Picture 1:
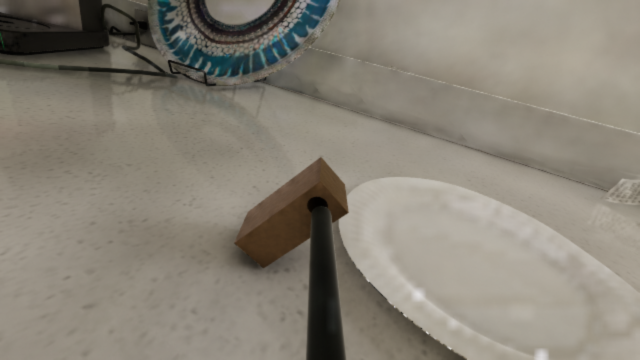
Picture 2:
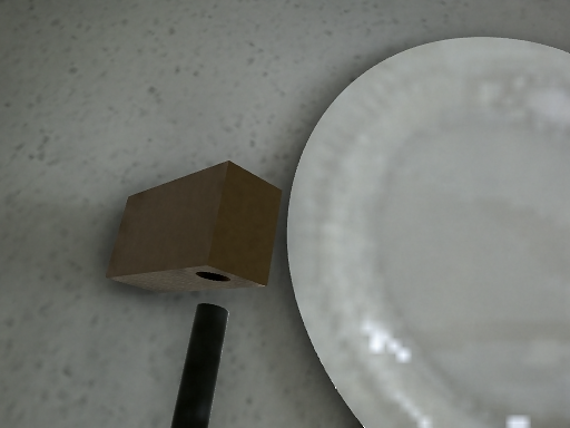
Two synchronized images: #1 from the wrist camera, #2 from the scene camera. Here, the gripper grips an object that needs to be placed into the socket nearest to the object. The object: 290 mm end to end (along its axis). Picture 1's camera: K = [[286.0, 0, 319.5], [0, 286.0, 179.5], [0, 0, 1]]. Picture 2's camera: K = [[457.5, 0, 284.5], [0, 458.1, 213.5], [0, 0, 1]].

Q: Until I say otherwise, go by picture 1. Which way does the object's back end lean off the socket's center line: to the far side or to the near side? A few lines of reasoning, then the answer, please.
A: If it were straight, the object would be seen about 33° from end-on
It's seen about 27° from end-on
Its back end leans 33 - 27 = 6° to the near side, so its leading end points to the far side
Answer: Near side

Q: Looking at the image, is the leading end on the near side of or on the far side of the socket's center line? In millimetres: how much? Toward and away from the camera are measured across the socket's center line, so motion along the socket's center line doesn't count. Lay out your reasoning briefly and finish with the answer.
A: Picture 1: leading end at (321, 214), socket at (317, 205)
Picture 2: leading end at (213, 307), socket at (213, 276)
Let g be the gap along the axis, d the offset away from picture 1's camera, and s the offset to the right in picture 1
s ≈ 2.1 mm
In picture 1 it looks 4.3 mm out along the axis: 0.52 g + 0.85 d - 0.01 s = 4.3
In picture 2 it looks 9.1 mm out along the axis: 0.98 g + 0.2 d - 0.05 s = 9.1
Solving: g = 9.5 mm, d = -0.8 mm
Answer: Near side, 0.8 mm

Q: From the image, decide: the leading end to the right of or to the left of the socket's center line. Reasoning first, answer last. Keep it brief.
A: Leading end at (321, 214), socket at (317, 205)
Gap along the axis ≈ 9.5 mm
Pushed straight in, it lands at (321, 204)
Its miss has a component of 3.9 px right
Scale that way ≈ 1.91 px/mm
Offset = 3.9 / 1.91 = 2.0 mm
Answer: Right
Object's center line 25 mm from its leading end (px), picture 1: (321, 242)
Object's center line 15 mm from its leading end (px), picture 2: (202, 358)
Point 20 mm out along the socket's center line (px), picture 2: (199, 342)
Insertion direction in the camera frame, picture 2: [0.14, -0.92, 0.36]
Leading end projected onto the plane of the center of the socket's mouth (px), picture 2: (219, 277)

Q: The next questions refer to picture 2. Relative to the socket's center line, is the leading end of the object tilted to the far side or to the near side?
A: Far side

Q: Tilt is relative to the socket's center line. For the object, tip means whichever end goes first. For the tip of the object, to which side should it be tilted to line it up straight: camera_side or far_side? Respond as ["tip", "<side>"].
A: ["tip", "camera_side"]
